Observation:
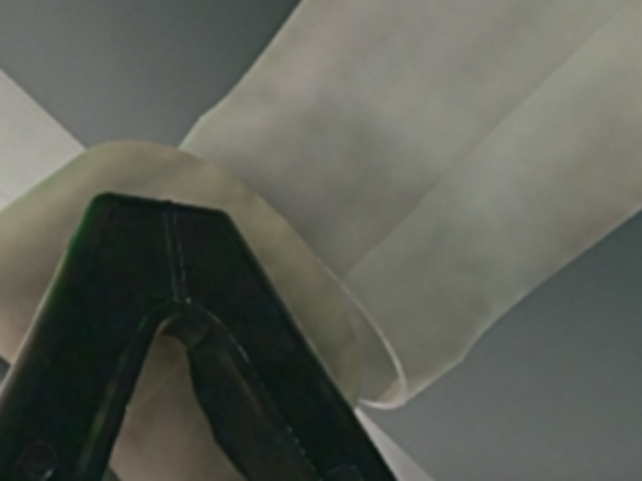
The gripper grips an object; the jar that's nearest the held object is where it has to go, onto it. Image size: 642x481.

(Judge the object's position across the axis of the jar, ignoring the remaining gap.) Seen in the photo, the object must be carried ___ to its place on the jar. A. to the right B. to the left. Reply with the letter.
A
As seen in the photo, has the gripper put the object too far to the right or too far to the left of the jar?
It has put it too far to the left.
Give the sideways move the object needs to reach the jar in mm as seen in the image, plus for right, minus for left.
+6 mm
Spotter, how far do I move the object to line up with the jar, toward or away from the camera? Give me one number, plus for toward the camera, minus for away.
-6 mm
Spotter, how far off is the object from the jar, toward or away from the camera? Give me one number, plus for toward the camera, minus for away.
+6 mm
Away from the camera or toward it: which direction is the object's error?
Toward the camera.
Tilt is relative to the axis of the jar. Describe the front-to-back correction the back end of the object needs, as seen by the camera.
Leaning away from the camera
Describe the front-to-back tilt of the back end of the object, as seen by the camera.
Leaning toward the camera
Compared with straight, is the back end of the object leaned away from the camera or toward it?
Toward the camera
